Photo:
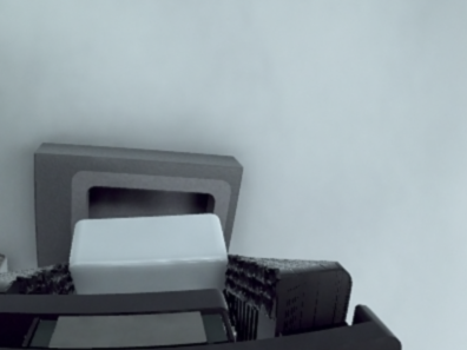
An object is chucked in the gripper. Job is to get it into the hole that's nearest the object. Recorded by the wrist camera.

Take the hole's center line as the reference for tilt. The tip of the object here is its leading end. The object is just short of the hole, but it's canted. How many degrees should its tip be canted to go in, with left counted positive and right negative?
+3°

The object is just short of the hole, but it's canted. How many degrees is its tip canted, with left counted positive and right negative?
-3°

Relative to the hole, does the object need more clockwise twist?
Yes.

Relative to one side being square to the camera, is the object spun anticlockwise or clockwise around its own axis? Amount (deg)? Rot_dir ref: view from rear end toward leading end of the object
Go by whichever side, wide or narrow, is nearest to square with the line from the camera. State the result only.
2° anticlockwise

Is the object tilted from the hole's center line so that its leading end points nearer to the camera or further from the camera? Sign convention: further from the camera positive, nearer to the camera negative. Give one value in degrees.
-18

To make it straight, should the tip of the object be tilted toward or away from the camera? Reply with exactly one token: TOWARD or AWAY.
AWAY

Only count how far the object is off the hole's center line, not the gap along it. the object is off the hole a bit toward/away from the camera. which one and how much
away, 1.0 mm

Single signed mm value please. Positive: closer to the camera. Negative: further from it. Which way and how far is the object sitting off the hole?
-1.0

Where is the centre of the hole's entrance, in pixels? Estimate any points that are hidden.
(147,247)

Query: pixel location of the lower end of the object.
(150,264)

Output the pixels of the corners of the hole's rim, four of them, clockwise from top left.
(86,185), (216,193), (199,298), (85,294)

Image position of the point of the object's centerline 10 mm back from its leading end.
(150,282)

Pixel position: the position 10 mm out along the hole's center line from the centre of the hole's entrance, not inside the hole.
(148,257)

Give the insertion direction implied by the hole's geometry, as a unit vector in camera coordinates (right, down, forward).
[-0.11, -0.34, 0.93]

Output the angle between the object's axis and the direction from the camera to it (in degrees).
50

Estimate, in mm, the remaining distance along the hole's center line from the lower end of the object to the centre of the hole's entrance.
14.5 mm

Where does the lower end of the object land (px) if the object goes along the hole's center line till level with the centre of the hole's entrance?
(148,249)

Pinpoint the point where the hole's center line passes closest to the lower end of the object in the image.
(148,262)
